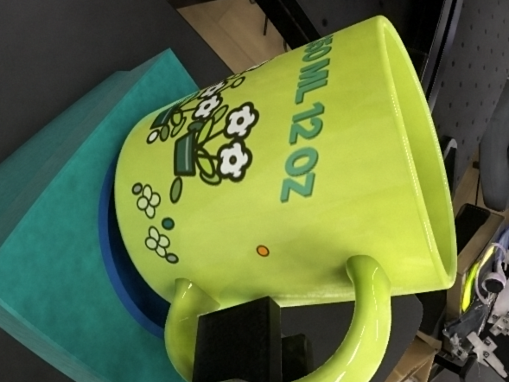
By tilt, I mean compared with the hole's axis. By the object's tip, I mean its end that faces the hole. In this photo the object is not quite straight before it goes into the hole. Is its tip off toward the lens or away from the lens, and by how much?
Toward the lens, 2°
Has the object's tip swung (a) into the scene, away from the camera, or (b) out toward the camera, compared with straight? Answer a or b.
b
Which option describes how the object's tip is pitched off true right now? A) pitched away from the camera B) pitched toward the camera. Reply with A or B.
B
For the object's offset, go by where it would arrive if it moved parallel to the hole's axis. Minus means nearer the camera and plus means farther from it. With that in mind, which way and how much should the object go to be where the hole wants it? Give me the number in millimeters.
+3.4 mm
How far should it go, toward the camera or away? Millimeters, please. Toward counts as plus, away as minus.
-3.4 mm
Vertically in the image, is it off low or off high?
High
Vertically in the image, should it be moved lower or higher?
Lower
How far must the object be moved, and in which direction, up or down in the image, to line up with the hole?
9.9 mm down
